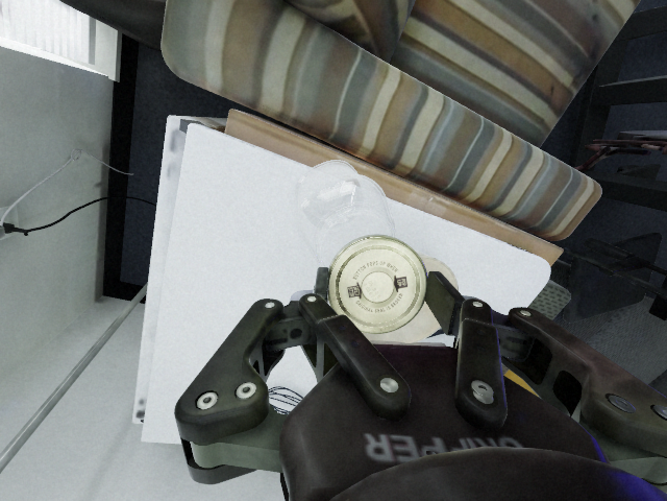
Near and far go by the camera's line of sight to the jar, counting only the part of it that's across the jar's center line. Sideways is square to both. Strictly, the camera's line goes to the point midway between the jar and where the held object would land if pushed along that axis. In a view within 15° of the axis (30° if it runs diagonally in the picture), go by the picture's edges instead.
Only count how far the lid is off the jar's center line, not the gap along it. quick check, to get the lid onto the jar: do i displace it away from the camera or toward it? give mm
toward the camera, 19 mm
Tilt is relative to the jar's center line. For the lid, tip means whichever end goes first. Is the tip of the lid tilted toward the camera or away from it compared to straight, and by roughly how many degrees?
Away from the camera, 17°
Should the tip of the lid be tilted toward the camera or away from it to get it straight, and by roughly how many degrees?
Toward the camera, 17°
